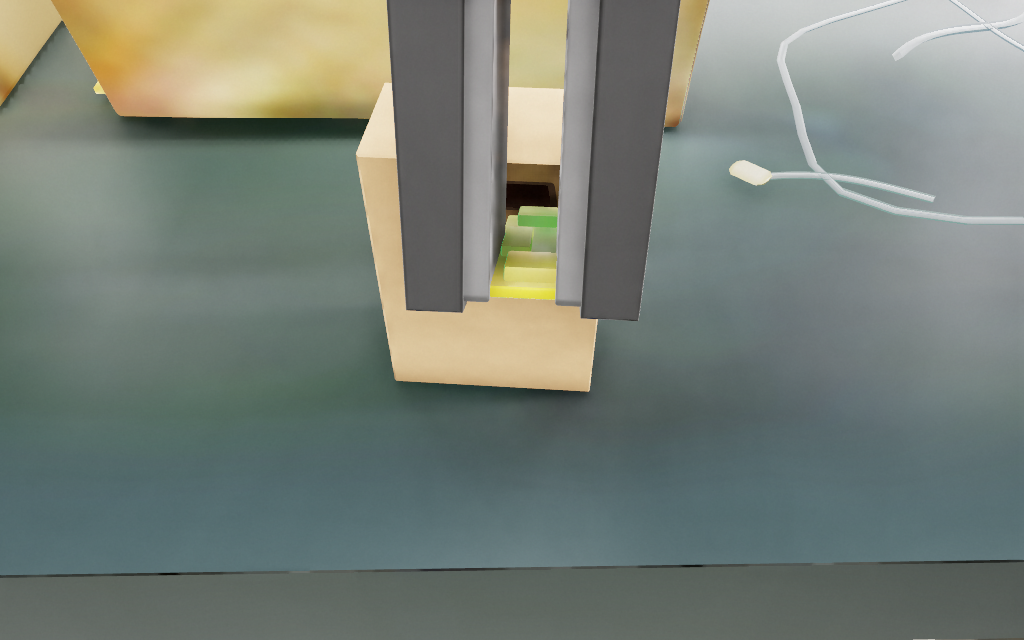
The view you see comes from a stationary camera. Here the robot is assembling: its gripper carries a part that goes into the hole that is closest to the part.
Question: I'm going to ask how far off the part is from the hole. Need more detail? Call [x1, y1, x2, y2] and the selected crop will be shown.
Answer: [400, 120, 670, 390]
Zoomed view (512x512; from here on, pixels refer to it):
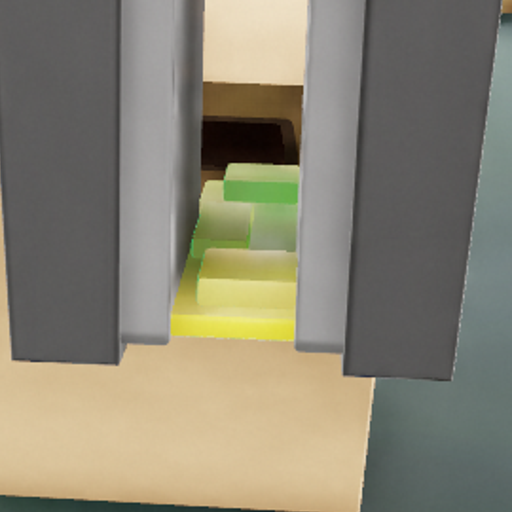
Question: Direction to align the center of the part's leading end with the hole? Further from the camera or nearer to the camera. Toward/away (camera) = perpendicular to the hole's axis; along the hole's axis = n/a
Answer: nearer
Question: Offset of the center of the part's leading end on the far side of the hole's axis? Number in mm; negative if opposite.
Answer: 2.5
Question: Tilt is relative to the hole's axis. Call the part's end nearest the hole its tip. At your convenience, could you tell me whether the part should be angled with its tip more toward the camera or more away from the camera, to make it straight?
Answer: Toward
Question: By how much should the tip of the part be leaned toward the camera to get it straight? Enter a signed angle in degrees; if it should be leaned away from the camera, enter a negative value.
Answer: 25.1°
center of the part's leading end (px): [254, 180]
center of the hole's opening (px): [228, 144]
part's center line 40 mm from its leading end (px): [232, 314]
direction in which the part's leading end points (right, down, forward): [0.06, -0.34, 0.94]
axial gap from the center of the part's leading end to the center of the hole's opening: 1.5 mm
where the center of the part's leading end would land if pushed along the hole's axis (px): [255, 170]
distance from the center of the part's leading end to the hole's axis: 3.7 mm
